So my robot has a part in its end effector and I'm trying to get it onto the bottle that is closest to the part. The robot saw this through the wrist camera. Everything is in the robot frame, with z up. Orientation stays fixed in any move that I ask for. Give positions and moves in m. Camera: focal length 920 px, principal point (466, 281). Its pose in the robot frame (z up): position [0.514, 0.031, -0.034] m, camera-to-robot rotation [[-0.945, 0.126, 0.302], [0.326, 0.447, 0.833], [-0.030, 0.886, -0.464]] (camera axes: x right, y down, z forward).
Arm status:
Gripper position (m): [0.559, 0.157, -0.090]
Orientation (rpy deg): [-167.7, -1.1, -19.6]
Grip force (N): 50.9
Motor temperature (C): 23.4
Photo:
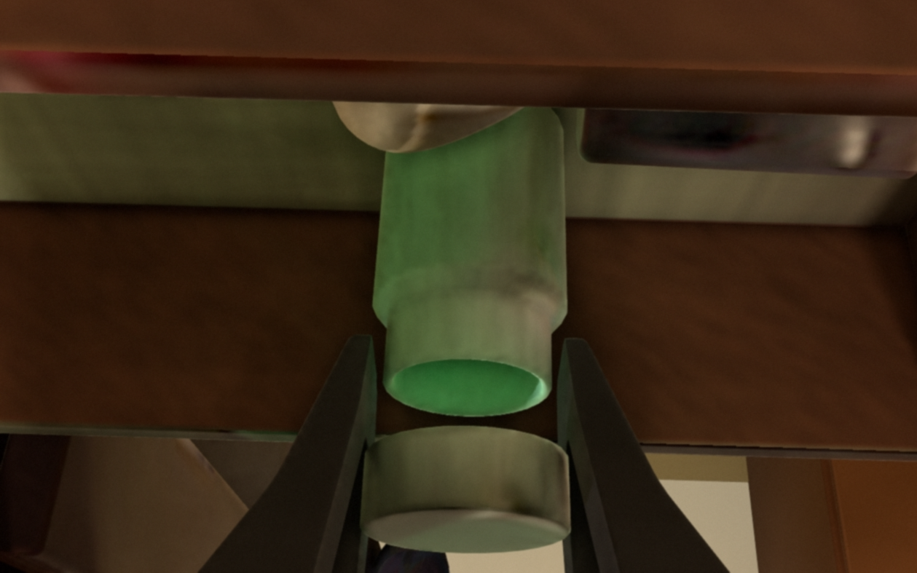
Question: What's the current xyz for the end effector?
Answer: [0.559, 0.157, -0.090]

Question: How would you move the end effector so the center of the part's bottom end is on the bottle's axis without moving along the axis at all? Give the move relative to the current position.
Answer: [-0.001, -0.003, 0.000]

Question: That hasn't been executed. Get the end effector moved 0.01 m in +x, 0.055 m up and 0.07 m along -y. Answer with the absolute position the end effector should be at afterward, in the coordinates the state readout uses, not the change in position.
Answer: [0.569, 0.087, -0.035]
